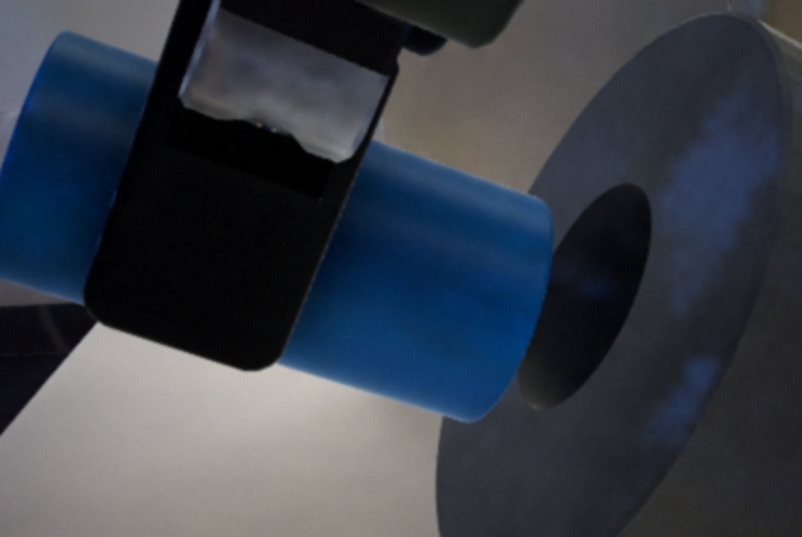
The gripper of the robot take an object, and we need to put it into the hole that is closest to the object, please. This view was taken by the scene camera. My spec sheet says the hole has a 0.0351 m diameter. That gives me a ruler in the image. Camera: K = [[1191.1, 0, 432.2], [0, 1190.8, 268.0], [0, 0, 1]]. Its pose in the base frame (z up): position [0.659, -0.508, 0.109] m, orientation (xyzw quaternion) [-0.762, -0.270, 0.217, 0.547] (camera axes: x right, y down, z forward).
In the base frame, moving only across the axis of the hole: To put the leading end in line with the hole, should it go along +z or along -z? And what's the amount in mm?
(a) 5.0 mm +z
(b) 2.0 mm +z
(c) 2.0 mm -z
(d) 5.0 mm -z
b
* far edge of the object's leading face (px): [475, 295]
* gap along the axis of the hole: 16.5 mm

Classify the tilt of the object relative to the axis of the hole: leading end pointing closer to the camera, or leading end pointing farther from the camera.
closer

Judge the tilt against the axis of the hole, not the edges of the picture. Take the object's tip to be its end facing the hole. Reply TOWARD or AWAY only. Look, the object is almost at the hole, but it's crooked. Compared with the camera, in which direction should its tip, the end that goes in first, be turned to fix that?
AWAY

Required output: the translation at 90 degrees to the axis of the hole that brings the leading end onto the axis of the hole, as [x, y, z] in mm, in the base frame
[-14.4, 13.8, 2.0]
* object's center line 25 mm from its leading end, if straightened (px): [321, 230]
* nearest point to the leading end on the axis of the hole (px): [480, 249]
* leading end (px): [502, 310]

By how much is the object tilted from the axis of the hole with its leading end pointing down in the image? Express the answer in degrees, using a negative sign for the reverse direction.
-5

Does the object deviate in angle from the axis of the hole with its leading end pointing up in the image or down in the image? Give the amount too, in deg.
5° up
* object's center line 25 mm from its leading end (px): [313, 247]

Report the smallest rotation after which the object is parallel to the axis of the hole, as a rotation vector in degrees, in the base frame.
[-4, 4, 1]
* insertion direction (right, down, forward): [0.88, 0.39, 0.27]

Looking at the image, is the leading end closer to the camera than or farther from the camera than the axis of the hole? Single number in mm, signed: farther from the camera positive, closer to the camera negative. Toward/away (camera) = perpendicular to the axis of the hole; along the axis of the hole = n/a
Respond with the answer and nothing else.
-19.1

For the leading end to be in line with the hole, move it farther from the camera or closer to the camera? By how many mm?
19.1 mm farther
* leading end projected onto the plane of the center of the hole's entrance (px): [613, 359]
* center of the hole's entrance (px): [580, 294]
